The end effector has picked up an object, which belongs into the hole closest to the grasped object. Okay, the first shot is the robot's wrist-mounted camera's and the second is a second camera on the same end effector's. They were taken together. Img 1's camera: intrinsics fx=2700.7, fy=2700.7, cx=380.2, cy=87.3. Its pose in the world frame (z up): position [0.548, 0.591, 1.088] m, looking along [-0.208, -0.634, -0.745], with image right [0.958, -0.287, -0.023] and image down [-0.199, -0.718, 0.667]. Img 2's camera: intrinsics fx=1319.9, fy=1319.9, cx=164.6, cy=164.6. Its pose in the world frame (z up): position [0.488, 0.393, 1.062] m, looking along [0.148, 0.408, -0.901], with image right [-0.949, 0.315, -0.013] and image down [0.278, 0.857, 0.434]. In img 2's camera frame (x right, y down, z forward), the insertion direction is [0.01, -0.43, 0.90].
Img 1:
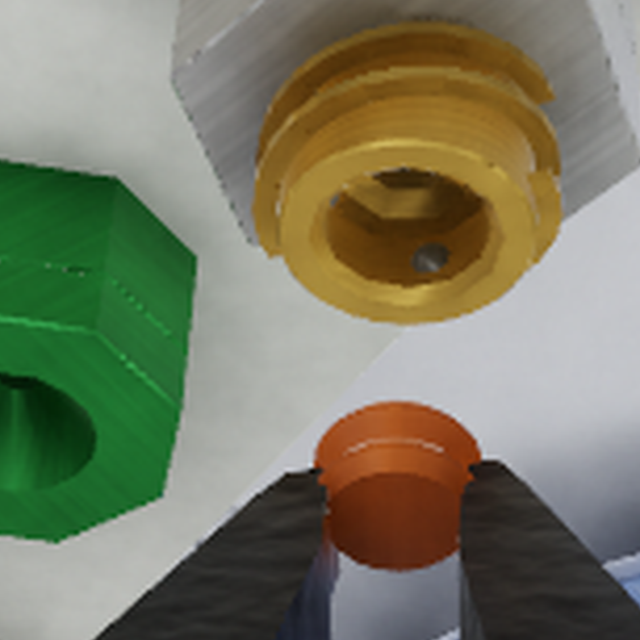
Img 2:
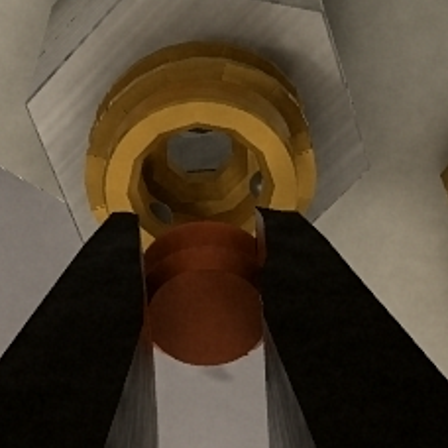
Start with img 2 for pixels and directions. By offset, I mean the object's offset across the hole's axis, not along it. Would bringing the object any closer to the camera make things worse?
Yes

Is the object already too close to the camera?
Yes
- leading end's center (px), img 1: (398, 450)
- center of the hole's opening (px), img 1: (406, 237)
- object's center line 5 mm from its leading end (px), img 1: (397, 501)
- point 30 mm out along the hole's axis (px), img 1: (399, 549)
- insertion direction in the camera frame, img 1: [0.02, -0.67, 0.74]
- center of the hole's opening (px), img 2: (200, 190)
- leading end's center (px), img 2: (205, 270)
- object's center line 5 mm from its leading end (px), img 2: (206, 304)
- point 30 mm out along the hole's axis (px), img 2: (204, 356)
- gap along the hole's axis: 19.5 mm
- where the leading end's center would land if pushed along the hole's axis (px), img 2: (202, 172)
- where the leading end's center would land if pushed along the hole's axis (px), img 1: (403, 255)

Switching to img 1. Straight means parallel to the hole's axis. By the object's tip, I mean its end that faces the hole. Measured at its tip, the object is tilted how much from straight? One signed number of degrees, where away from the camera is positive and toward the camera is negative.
+4°

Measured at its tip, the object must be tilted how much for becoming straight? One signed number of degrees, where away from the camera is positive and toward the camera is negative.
-4°
